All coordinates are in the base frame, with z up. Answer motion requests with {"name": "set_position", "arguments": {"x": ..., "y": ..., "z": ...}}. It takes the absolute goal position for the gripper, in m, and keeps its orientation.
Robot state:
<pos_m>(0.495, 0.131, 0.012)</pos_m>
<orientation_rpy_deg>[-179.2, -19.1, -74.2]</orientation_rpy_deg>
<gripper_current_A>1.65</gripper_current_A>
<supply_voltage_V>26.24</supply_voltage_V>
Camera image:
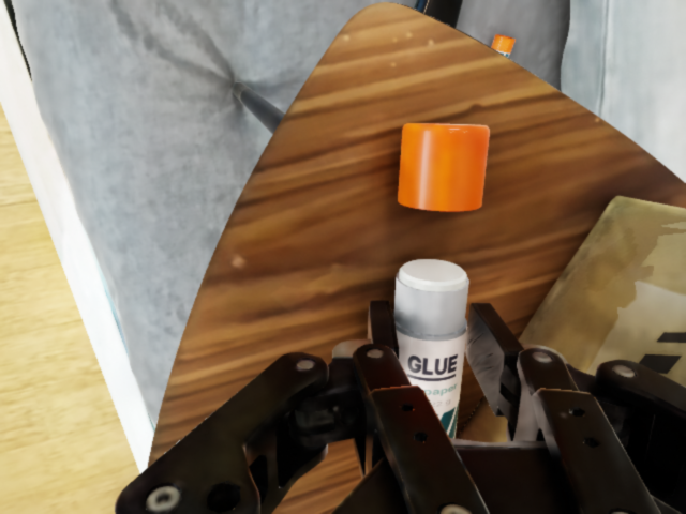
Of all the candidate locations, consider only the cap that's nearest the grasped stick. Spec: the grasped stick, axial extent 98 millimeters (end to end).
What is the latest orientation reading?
[-179.2, -19.1, -74.2]
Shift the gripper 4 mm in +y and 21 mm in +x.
{"name": "set_position", "arguments": {"x": 0.516, "y": 0.135, "z": 0.012}}
